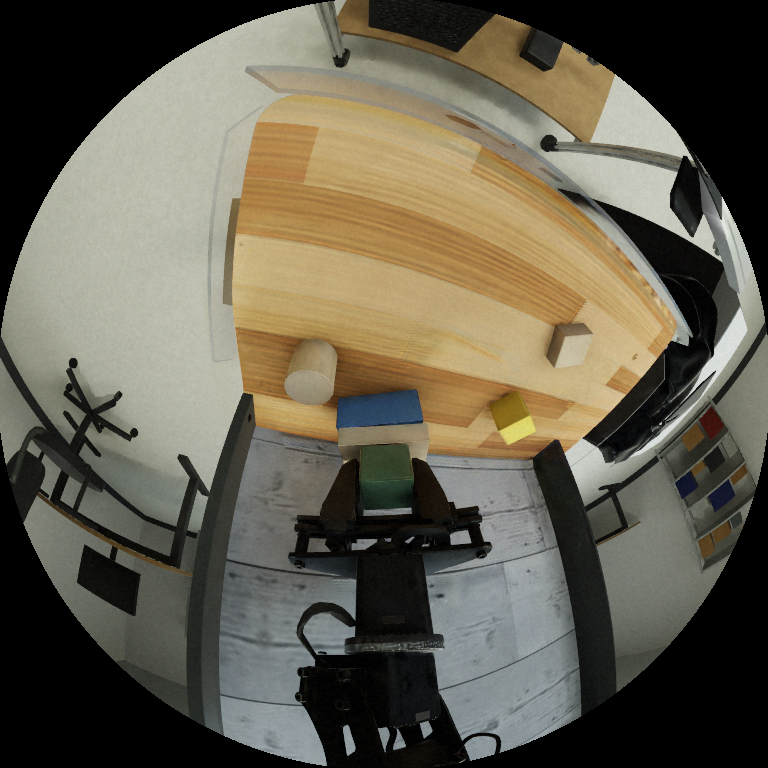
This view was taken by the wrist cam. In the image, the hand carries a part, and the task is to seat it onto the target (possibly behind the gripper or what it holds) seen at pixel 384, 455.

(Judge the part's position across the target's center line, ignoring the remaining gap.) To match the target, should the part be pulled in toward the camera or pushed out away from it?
Pushed out

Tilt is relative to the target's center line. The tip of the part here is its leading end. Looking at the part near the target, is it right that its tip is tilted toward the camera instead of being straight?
No

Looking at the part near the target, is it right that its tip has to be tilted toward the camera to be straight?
Yes
